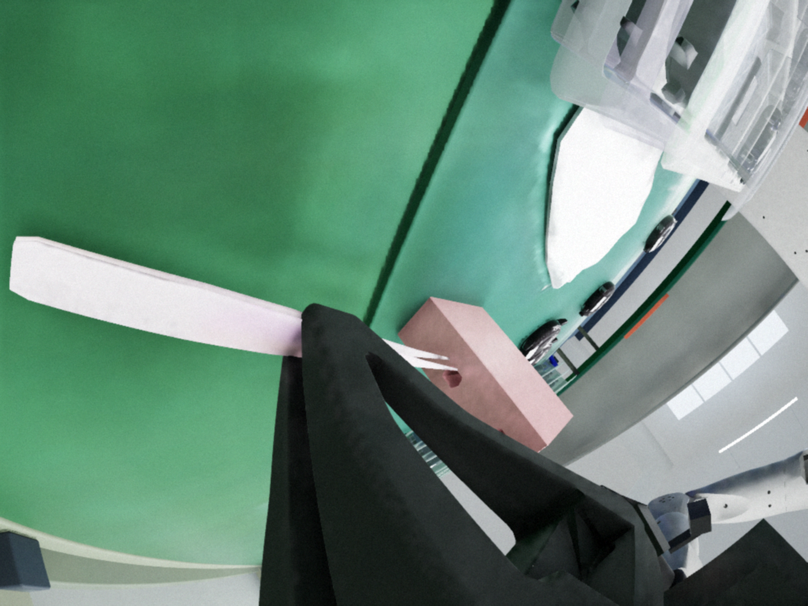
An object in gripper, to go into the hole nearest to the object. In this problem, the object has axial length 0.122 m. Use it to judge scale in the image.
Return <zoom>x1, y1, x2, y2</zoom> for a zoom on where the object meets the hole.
<zoom>400, 300, 500, 400</zoom>
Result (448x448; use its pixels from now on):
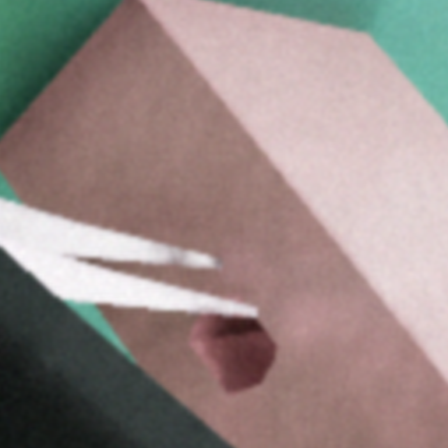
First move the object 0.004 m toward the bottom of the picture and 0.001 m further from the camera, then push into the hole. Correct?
No. Tilt the object's back end 7.3° toward the bottom of the picture, pivoting on its leading end. Then make that move, and slide it straight in.
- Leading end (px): [235, 287]
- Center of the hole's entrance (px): [232, 344]
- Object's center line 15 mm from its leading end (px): [133, 271]
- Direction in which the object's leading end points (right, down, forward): [0.59, 0.22, 0.78]
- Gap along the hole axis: 0.001 m
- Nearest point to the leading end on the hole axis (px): [226, 345]
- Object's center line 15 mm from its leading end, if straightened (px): [133, 298]
